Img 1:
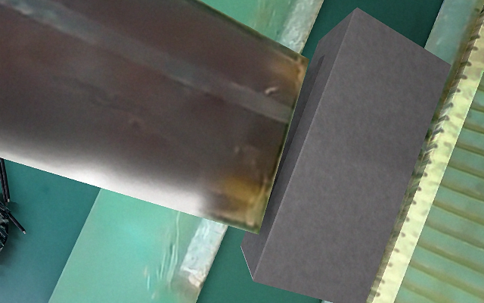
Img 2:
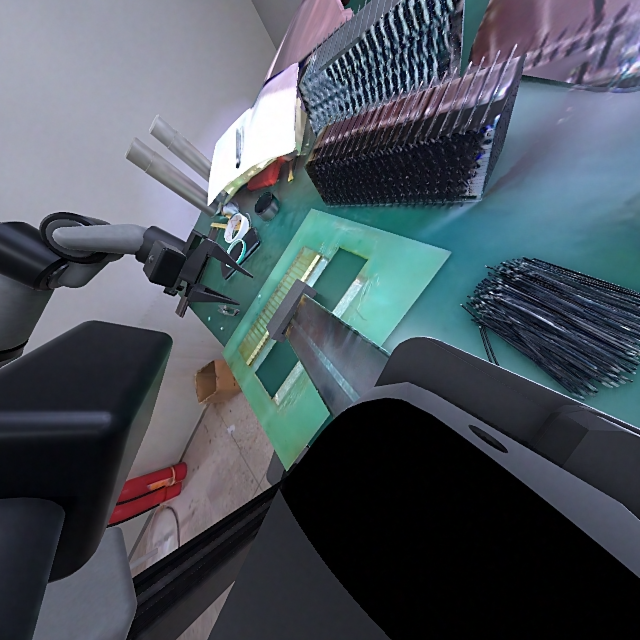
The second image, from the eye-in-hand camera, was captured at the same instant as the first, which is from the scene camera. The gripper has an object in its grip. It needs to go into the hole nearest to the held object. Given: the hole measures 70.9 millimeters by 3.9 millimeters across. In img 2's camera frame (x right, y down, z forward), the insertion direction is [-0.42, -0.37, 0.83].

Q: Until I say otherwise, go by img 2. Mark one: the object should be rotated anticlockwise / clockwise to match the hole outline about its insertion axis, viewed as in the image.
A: clockwise
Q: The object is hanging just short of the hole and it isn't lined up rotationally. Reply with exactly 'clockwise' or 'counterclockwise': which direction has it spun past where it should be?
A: counterclockwise
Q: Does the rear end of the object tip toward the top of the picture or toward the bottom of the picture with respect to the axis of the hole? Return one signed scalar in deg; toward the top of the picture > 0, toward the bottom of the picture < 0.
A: 1
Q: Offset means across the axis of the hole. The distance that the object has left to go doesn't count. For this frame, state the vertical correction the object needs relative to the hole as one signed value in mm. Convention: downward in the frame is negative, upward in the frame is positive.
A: -2 mm
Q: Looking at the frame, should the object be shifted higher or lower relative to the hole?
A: Lower
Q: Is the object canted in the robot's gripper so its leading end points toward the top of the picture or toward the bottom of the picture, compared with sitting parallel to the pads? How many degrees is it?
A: 1° up
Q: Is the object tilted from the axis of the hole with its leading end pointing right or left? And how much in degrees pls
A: 1° right
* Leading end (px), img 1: (284, 140)
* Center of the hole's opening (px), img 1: (290, 140)
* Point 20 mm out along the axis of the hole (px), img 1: (243, 120)
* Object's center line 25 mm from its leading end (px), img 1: (223, 114)
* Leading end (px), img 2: (294, 314)
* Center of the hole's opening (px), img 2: (294, 315)
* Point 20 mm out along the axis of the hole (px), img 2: (298, 320)
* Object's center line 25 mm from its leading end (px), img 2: (299, 320)
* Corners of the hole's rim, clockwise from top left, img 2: (306, 295), (308, 296), (283, 335), (281, 334)
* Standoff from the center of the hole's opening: 3 mm
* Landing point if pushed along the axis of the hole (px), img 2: (294, 314)
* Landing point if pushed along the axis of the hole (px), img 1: (291, 142)
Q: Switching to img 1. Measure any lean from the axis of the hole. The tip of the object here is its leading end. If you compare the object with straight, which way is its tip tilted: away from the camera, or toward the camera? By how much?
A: Away from the camera, 2 degrees
